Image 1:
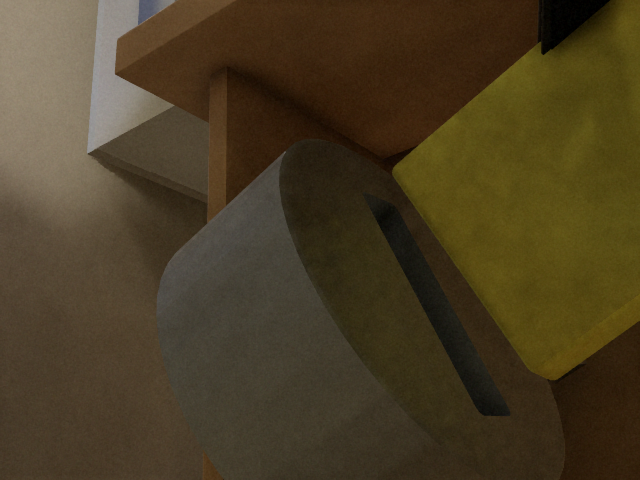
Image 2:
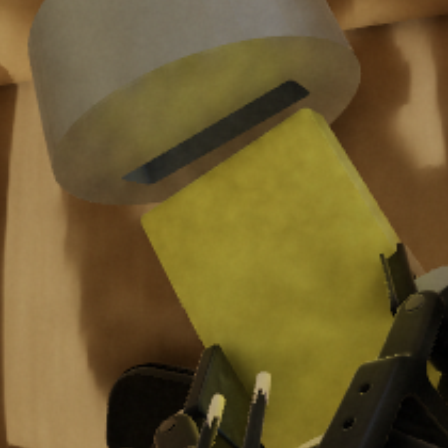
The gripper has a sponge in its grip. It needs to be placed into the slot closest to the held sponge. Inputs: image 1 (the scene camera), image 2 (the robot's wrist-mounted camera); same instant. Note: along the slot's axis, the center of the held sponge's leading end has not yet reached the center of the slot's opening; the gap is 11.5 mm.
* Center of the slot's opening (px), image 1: [432, 298]
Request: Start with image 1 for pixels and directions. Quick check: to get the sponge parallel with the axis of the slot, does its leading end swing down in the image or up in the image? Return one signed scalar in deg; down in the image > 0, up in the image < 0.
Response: -1
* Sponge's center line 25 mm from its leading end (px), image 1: [540, 212]
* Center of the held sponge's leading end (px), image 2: [227, 166]
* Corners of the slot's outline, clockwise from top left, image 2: [119, 178], [290, 77], [311, 93], [150, 185]
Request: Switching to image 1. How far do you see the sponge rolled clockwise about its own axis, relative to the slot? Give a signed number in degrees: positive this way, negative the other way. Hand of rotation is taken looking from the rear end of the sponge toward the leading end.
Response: 1
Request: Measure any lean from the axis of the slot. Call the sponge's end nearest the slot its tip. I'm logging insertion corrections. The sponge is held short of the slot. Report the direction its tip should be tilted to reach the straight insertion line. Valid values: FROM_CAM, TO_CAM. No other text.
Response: FROM_CAM
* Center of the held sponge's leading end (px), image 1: [464, 271]
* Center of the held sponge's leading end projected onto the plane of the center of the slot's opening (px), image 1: [432, 296]
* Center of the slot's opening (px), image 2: [213, 137]
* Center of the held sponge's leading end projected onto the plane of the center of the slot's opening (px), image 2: [215, 136]
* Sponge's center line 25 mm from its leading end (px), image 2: [263, 230]
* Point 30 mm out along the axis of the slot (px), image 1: [520, 232]
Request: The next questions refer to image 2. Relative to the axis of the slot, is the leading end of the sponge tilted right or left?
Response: Left
